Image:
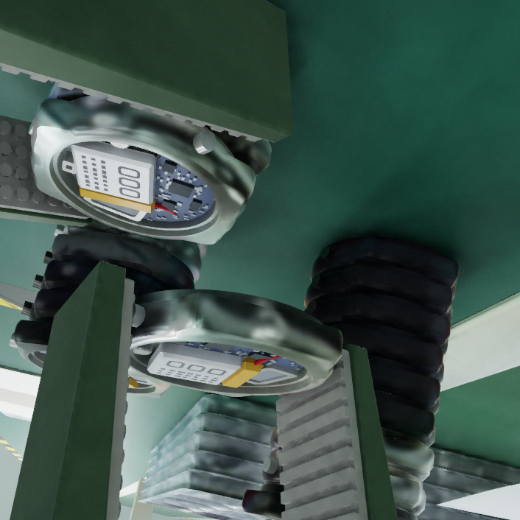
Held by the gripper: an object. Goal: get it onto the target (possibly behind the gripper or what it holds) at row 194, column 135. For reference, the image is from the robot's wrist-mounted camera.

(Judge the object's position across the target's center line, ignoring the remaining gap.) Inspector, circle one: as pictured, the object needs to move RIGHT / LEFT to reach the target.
Left
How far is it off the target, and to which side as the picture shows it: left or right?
25 mm to the right
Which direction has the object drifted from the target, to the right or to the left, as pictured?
It has drifted to the right.
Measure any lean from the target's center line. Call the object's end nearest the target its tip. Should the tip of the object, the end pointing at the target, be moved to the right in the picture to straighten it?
Yes
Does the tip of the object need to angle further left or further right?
Further right
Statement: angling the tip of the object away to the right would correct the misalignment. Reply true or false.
true
